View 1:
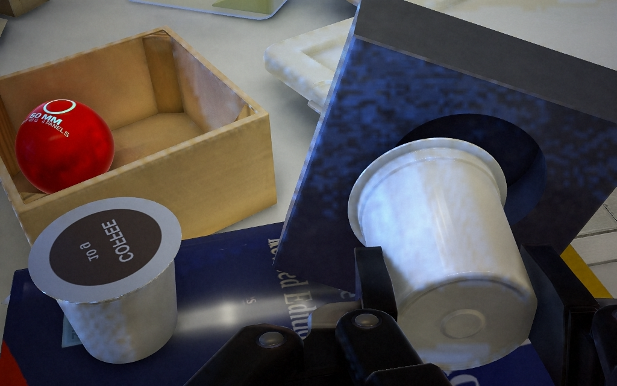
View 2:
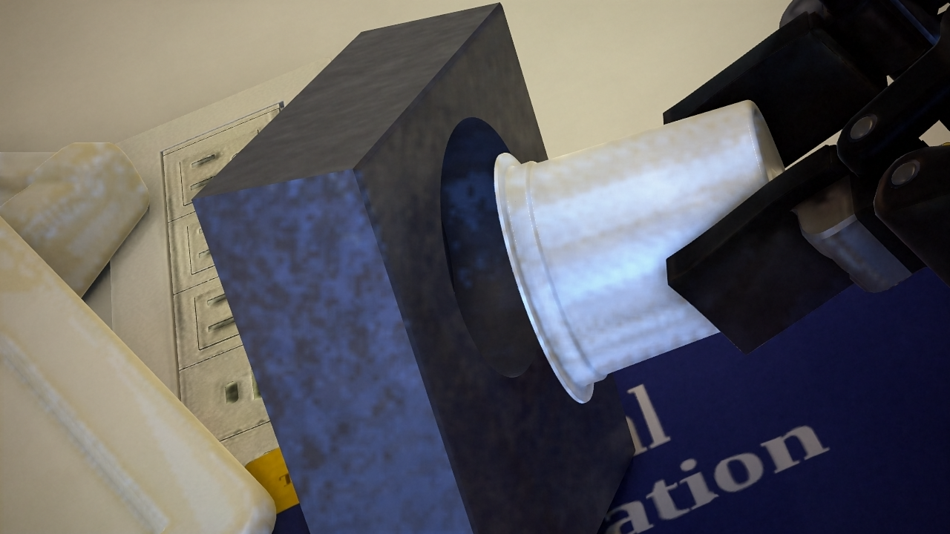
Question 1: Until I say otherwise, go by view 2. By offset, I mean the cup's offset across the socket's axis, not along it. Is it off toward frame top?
No

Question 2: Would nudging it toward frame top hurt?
No

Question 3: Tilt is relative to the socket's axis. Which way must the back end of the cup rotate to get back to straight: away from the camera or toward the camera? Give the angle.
Toward the camera, 8°

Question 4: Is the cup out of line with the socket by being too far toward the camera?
Yes

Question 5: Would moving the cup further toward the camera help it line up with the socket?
No

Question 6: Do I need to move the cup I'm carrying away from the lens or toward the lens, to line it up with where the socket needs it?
I need to move it away from the lens.

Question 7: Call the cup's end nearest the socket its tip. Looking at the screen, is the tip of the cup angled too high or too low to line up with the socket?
Too low

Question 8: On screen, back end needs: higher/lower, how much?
Lower, 8°

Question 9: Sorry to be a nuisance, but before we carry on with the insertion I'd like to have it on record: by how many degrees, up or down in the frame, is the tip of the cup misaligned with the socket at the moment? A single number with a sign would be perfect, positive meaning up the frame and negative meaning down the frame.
-8°
